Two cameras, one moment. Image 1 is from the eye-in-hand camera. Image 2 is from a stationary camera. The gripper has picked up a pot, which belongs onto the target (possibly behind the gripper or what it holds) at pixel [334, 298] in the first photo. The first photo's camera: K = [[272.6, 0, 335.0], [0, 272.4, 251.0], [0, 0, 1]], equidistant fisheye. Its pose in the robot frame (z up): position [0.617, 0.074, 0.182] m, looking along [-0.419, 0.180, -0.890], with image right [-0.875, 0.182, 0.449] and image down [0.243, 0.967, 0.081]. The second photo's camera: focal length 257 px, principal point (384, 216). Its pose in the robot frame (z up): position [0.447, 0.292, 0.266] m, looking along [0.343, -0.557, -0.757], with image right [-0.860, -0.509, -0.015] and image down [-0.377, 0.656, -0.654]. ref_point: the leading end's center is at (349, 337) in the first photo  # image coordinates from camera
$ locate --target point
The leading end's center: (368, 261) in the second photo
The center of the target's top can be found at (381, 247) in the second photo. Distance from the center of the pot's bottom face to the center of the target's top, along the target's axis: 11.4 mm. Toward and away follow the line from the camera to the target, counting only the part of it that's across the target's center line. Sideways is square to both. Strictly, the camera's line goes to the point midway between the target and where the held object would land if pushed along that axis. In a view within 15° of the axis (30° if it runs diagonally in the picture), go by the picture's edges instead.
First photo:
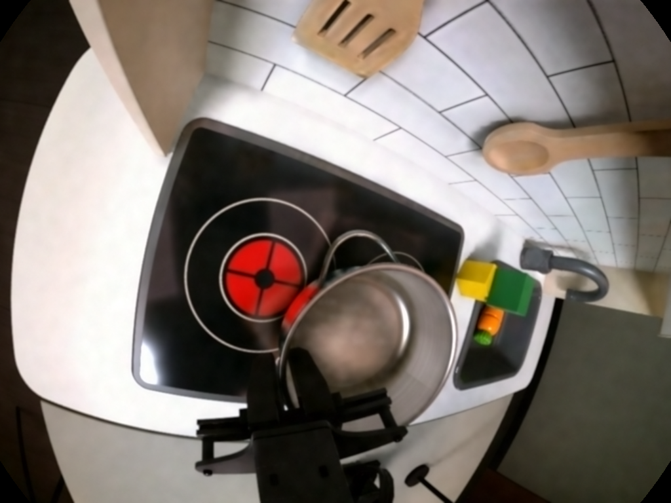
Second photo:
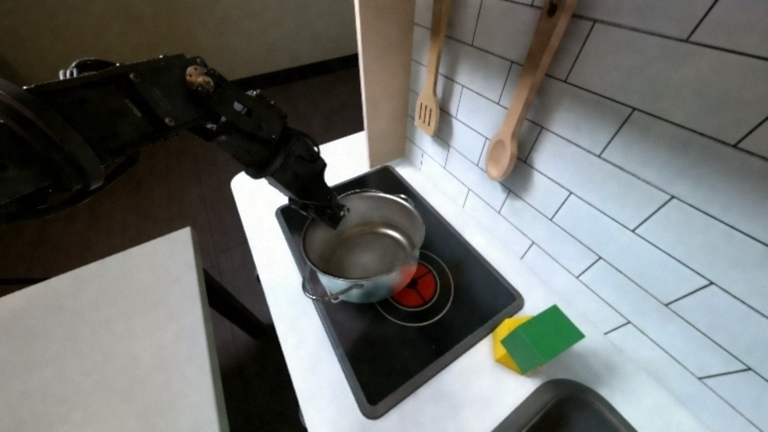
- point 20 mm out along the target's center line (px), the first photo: (347, 305)
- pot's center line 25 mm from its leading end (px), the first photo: (363, 349)
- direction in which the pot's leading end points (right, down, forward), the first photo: [-0.33, -0.03, 0.95]
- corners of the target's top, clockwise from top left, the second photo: (278, 208), (387, 165), (519, 299), (370, 409)
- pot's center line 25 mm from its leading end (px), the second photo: (365, 246)
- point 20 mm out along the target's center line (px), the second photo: (381, 237)
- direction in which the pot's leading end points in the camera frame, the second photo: [0.08, 0.74, 0.66]
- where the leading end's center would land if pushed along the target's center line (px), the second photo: (369, 266)
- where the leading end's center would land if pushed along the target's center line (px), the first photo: (342, 332)

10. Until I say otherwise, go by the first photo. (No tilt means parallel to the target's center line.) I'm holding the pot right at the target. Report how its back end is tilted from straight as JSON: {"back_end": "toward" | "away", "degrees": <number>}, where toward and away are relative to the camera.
{"back_end": "toward", "degrees": 8}

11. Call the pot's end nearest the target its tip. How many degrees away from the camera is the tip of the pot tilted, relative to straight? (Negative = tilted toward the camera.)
8°

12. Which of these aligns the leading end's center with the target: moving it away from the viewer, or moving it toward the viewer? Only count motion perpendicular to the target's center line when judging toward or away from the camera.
toward
